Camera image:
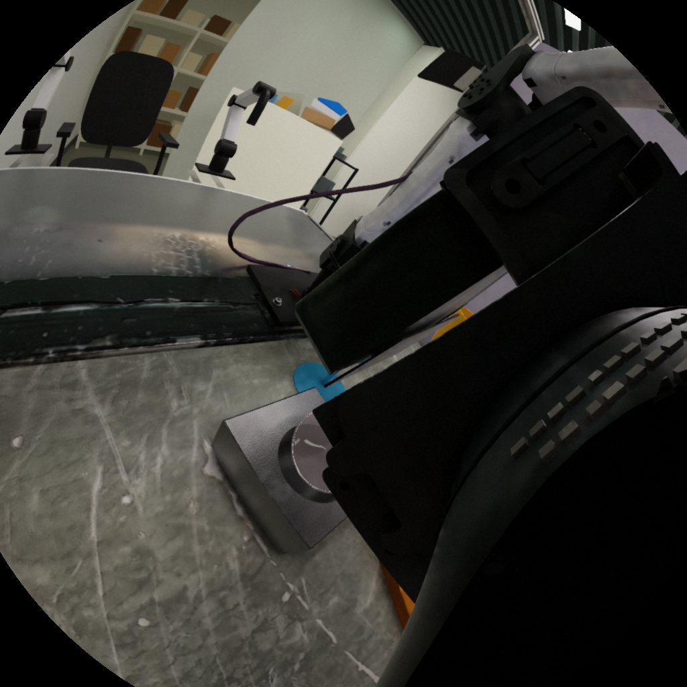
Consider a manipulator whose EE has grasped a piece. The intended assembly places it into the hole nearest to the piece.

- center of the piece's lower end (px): (332, 449)
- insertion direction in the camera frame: [-0.54, 0.66, 0.52]
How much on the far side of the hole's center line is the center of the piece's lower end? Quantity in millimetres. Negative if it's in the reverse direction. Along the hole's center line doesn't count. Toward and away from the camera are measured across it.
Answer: 4.9
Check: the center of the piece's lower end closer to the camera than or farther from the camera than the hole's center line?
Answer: farther
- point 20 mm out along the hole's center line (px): (331, 452)
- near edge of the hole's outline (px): (288, 483)
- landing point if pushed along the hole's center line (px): (321, 458)
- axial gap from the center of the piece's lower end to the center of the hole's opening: 17.1 mm
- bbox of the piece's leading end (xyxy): [290, 407, 369, 493]
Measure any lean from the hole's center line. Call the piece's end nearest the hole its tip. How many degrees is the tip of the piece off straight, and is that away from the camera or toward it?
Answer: 16°, away from the camera
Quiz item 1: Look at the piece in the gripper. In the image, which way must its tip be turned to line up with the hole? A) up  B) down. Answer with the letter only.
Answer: B
